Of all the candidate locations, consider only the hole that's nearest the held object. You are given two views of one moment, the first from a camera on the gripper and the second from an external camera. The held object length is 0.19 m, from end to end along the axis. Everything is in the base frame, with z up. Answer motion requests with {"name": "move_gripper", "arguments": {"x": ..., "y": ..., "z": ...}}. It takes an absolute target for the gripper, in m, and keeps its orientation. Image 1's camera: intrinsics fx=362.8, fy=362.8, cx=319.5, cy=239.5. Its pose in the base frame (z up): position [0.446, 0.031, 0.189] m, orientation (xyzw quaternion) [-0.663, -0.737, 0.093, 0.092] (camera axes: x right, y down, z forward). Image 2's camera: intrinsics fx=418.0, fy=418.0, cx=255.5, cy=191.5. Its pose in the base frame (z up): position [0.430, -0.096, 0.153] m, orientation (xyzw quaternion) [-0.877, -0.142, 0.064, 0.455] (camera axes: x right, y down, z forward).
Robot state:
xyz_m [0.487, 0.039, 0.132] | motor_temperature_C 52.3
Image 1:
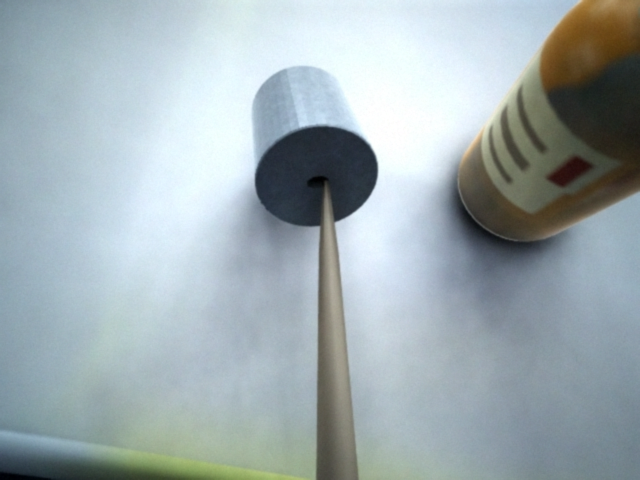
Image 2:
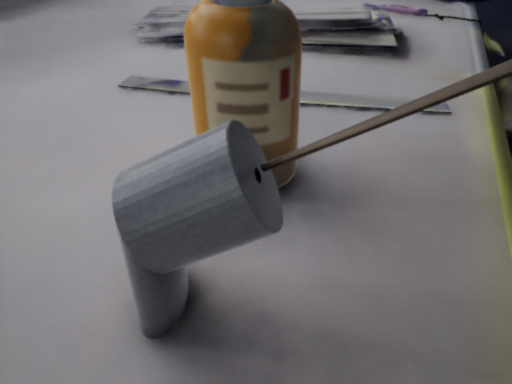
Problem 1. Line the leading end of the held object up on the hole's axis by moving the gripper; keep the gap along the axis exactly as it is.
{"name": "move_gripper", "arguments": {"x": 0.488, "y": 0.037, "z": 0.131}}
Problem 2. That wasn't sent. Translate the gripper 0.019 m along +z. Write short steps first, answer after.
Now at [0.487, 0.039, 0.132]
Move by [0.000, 0.000, 0.019]
x: 0.487 + 0.000 = 0.487
y: 0.039 + 0.000 = 0.039
z: 0.132 + 0.019 = 0.151
=> {"name": "move_gripper", "arguments": {"x": 0.487, "y": 0.039, "z": 0.151}}
